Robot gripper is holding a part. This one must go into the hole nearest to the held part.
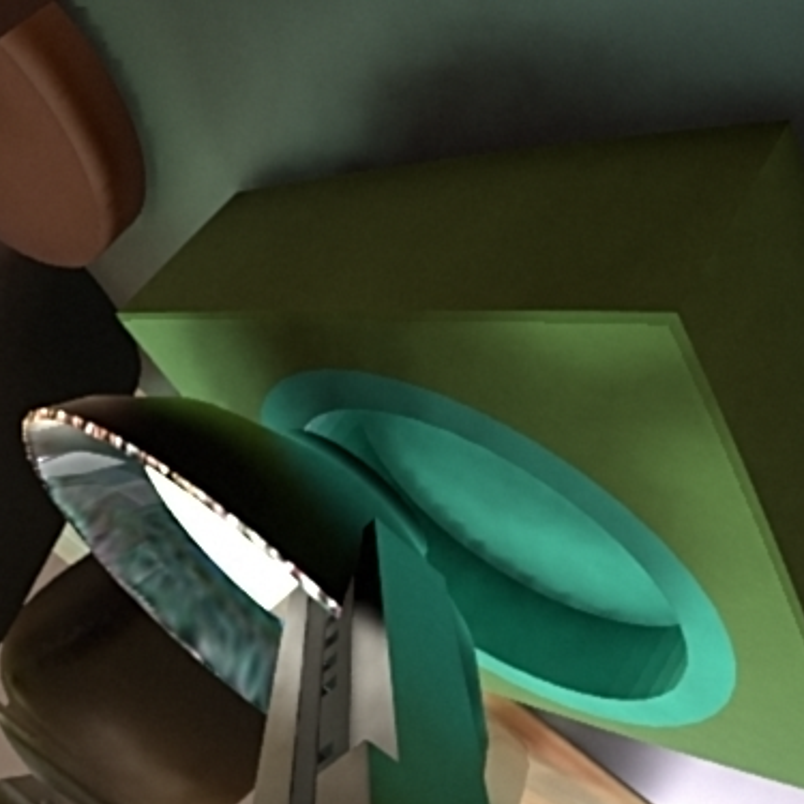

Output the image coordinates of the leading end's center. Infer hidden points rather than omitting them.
[350, 497]
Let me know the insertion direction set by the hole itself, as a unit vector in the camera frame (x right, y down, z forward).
[0.56, -0.72, 0.42]
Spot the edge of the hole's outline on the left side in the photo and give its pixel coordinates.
[299, 438]
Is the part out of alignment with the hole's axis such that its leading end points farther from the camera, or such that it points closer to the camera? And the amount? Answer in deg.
0 degrees
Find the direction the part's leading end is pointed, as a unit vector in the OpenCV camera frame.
[0.60, -0.68, 0.41]
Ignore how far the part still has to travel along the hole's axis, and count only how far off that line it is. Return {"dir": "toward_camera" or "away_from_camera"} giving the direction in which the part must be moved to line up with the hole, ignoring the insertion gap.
{"dir": "away_from_camera"}
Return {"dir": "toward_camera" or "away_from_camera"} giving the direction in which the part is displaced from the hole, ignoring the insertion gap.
{"dir": "toward_camera"}
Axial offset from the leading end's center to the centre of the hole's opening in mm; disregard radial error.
5.9 mm
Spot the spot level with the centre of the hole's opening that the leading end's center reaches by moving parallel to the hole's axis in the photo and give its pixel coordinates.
[371, 469]
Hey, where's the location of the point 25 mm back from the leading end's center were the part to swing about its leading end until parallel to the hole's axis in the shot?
[252, 625]
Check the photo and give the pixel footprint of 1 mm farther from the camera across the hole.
2.4
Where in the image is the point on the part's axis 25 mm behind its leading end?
[245, 619]
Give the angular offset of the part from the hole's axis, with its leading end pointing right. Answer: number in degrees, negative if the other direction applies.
3
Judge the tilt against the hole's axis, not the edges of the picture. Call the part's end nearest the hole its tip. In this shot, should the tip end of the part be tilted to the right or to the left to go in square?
It should be tilted to the left.
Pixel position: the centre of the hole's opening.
[483, 569]
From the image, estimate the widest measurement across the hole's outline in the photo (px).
452 px
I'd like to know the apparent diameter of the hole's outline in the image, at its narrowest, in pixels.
176 px
